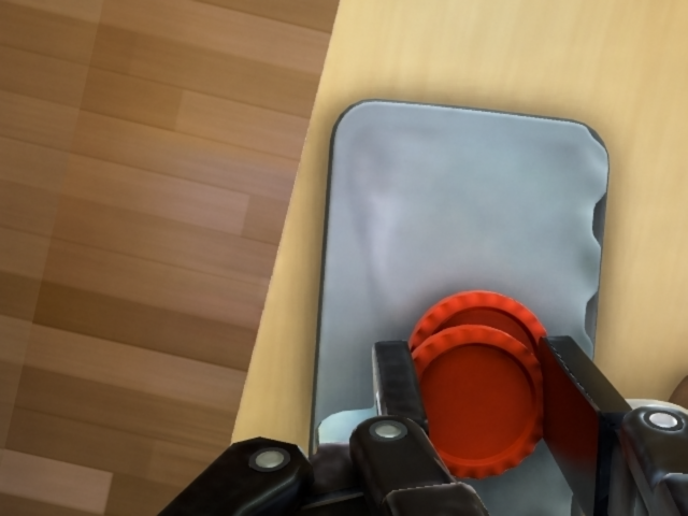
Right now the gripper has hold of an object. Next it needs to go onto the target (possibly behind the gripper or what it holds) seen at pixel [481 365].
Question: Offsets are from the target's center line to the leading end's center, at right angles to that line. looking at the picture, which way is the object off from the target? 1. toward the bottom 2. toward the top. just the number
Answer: 1
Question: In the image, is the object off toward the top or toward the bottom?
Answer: Bottom
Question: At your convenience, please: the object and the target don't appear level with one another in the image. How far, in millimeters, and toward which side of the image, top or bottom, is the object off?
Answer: Toward the bottom, 6.5 mm
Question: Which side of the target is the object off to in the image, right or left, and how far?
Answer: Left, 3.0 mm
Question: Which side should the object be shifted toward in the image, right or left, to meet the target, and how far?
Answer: Right, 3.0 mm
